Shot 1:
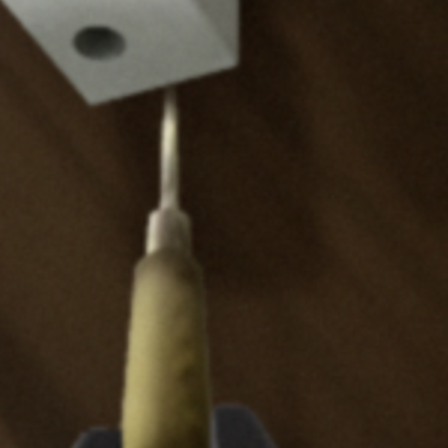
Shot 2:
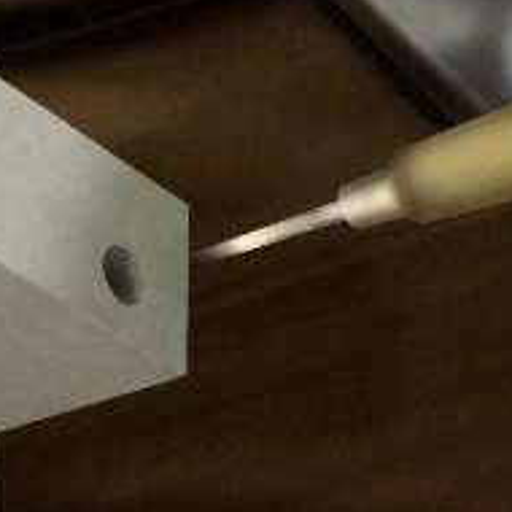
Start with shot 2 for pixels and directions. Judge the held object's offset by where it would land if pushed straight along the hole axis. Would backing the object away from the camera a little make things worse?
Yes

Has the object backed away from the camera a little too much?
Yes

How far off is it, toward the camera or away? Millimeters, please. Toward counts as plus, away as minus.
-8.9 mm

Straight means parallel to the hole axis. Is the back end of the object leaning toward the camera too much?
No

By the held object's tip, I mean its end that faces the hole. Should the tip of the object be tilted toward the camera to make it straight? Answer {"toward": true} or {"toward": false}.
{"toward": false}
